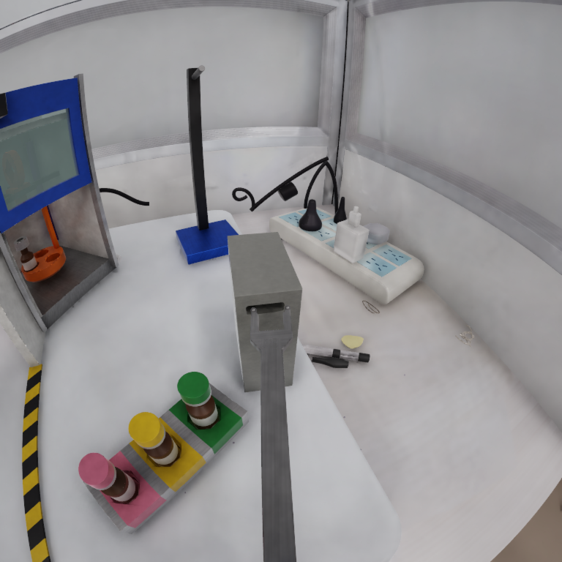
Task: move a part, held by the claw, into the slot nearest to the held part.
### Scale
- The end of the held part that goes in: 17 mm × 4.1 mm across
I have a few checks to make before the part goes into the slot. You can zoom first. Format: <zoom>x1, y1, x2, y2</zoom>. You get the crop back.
<zoom>140, 220, 380, 460</zoom>
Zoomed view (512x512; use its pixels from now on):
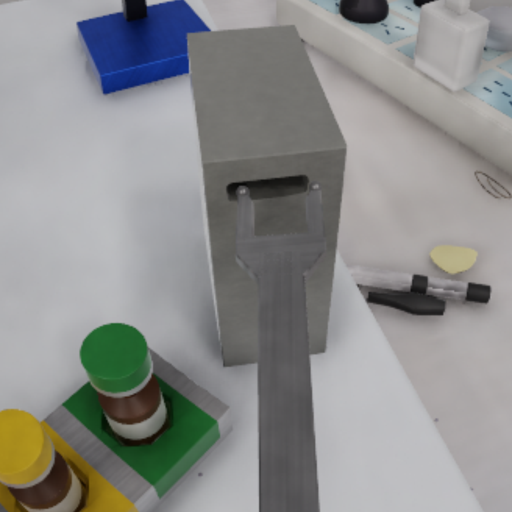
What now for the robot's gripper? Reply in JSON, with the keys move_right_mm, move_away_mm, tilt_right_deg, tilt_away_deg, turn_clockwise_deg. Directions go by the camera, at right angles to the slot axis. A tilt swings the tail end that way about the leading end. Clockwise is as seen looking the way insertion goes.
{"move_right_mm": -2.4, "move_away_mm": 10.4, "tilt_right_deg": 9, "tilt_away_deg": 2, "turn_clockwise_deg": 5}
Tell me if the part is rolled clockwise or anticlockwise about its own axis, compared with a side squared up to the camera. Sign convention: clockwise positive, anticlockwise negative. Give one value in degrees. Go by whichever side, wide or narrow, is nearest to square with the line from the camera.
-3
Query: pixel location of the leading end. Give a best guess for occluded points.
x=279, y=186
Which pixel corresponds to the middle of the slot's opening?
x=267, y=188
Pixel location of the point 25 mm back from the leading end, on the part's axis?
x=281, y=284
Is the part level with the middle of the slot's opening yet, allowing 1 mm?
No
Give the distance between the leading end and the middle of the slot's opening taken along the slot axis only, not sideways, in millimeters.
11.4
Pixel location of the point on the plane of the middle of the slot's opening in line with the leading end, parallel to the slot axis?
x=269, y=151
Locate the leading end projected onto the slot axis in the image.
x=276, y=224
